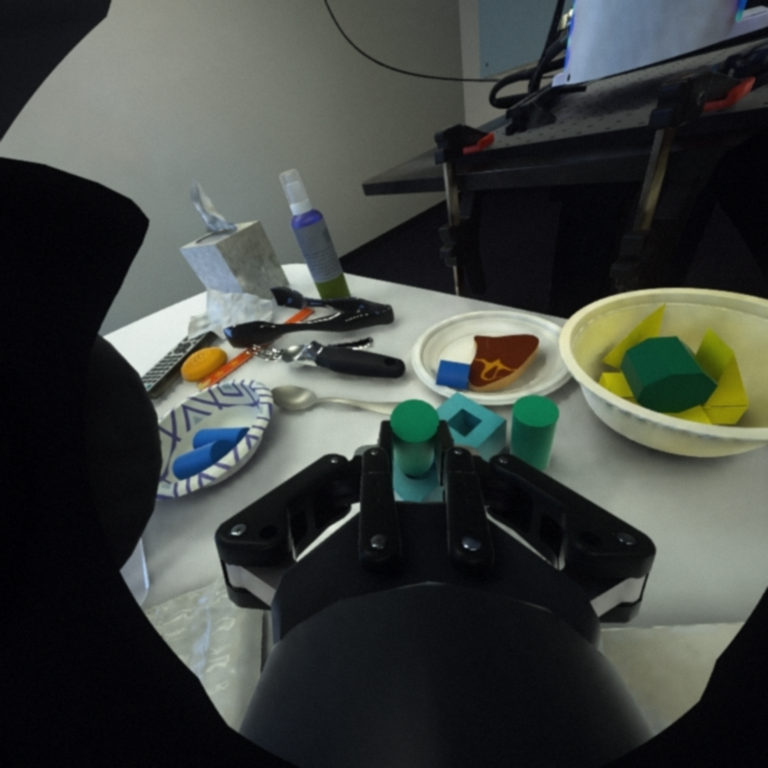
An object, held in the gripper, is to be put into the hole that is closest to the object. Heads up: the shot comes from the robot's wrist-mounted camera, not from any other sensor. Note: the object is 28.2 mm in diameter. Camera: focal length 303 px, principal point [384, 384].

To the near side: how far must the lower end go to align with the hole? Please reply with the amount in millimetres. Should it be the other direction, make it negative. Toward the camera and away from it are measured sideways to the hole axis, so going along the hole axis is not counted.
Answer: 1.2
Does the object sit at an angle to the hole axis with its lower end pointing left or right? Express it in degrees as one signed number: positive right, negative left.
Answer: -7
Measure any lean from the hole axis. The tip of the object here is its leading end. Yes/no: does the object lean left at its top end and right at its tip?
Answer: no
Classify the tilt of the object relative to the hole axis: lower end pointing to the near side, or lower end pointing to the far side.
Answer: Far side
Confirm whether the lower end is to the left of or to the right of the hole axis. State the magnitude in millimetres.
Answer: 2.7 mm left
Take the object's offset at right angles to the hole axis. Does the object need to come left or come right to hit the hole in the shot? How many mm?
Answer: Right, 2.7 mm
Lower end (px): [413, 456]
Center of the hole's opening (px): [419, 461]
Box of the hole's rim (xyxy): [399, 445, 438, 479]
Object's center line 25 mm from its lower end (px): [413, 443]
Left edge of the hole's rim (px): [400, 467]
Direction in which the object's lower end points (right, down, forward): [0.07, 0.56, 0.83]
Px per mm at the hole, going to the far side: 1.2
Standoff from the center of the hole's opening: 6.8 mm
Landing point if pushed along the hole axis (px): [415, 461]
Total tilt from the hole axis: 16 degrees
